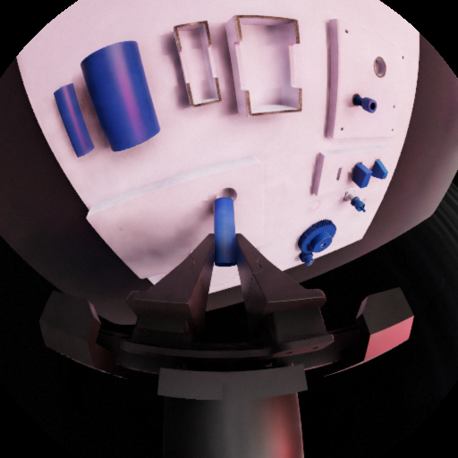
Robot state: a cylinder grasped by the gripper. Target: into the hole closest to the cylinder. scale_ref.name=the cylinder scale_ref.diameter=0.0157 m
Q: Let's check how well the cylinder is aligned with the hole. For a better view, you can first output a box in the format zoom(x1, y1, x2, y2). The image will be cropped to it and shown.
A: zoom(170, 160, 280, 270)
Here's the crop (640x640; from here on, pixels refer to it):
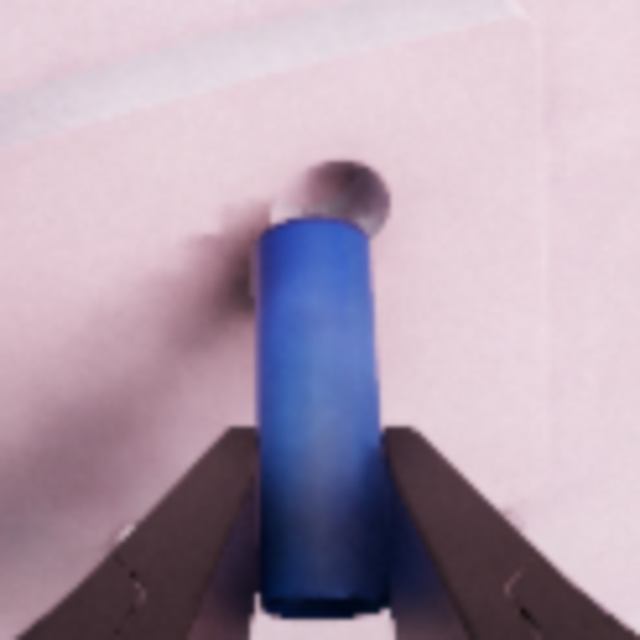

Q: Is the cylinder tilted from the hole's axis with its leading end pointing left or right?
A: Right

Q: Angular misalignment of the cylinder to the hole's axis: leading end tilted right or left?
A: Right

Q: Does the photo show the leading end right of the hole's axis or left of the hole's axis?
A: Left

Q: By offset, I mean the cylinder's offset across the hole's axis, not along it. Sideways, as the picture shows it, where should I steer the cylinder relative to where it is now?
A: Further right

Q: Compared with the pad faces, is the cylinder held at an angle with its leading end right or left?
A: Left

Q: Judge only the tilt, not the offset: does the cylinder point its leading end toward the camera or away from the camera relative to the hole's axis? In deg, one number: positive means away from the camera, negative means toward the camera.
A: -18
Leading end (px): (312, 243)
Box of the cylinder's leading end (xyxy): [254, 213, 370, 271]
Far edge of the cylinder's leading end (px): (329, 269)
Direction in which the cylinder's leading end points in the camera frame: [-0.04, -0.93, 0.37]
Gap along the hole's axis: 6 mm
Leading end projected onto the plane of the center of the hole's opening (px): (302, 218)
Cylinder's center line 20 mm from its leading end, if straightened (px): (350, 343)
